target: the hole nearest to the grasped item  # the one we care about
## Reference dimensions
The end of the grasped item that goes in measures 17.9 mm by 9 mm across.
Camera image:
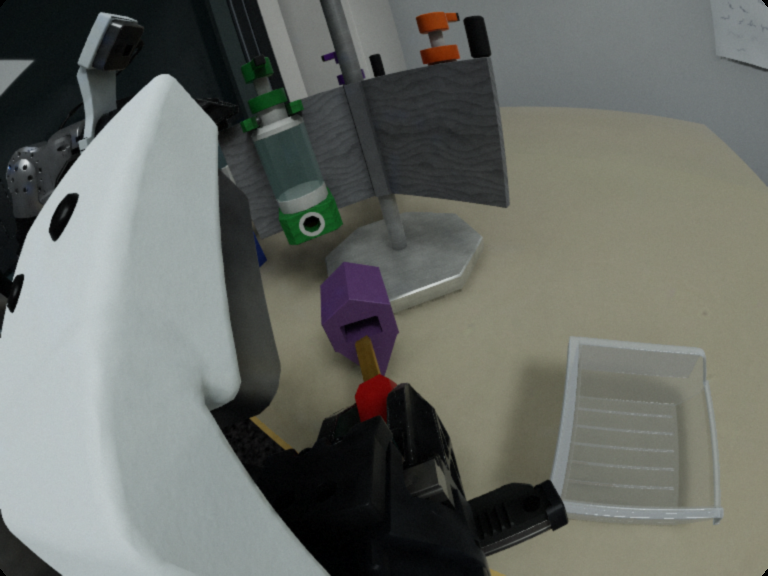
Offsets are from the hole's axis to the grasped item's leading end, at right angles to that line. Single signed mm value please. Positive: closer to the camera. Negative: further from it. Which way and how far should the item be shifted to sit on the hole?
-7
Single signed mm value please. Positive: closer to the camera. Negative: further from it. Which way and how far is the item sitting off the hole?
7
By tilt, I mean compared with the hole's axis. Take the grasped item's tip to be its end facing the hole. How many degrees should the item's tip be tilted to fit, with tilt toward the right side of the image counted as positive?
3.5°
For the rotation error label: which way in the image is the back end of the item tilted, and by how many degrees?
Right, 3.5°
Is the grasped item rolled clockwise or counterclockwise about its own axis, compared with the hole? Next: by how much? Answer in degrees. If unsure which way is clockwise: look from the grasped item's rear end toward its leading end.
counterclockwise, 18.8°
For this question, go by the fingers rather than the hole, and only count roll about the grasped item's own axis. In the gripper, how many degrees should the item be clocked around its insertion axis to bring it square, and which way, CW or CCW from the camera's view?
7.9° CW
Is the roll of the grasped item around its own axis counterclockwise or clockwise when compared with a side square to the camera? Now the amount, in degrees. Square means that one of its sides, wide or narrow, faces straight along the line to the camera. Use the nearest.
counterclockwise, 25.1°
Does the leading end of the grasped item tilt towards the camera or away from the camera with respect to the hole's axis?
towards
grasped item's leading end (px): [361, 339]
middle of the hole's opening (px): [361, 329]
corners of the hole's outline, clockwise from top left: [339, 326], [377, 315], [383, 332], [346, 343]
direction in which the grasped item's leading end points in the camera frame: [-0.24, -0.64, 0.73]
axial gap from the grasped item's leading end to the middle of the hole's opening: 15 mm
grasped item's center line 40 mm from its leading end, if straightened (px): [372, 397]
